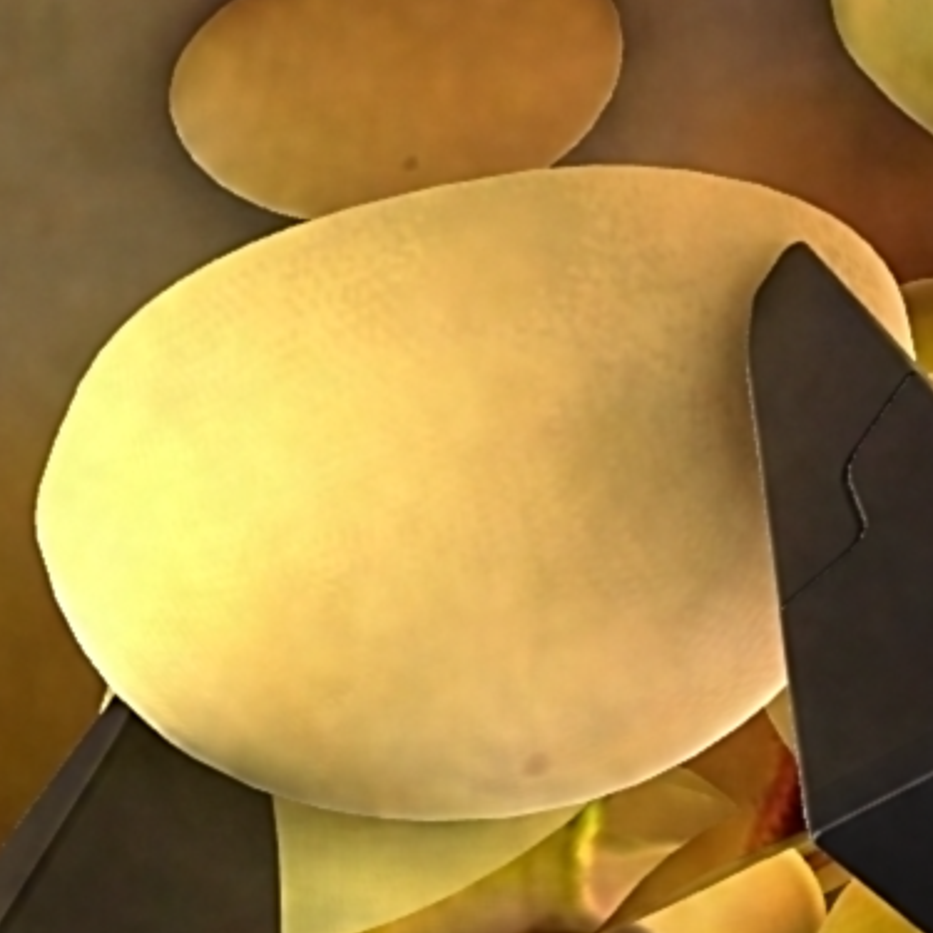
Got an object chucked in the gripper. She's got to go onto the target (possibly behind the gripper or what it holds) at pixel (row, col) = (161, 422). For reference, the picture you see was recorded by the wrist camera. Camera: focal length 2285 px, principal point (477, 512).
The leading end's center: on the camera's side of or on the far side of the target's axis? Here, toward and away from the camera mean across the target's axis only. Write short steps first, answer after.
Leading end at (477, 445), target at (422, 161)
Gap along the axis ≈ 32.4 mm
Pushed straight on, it lands at (402, 186)
Its miss has a component of 18.5 px away from the camera
Scale that way ≈ 8.74 px/mm
Offset = 18.5 / 8.74 = 2.1 mm
So: Far side

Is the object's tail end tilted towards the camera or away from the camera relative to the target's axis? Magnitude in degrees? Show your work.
Leading end at (477, 445)
20 mm back along its center line: (536, 653)
If it were straight, that would be at (533, 638)
The difference has a component of 15.7 px away from the camera
At about 8.27 px/mm, that's 15.7 / 8.27 = 1.9 mm
Its tail end leans asin(1.9 / 20) = 5° that way, so its leading end points towards the camera
So: Away, 5 degrees
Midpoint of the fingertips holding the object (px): (482, 486)
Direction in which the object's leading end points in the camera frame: [-0.22, -0.78, 0.58]
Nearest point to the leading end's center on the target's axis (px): (500, 420)
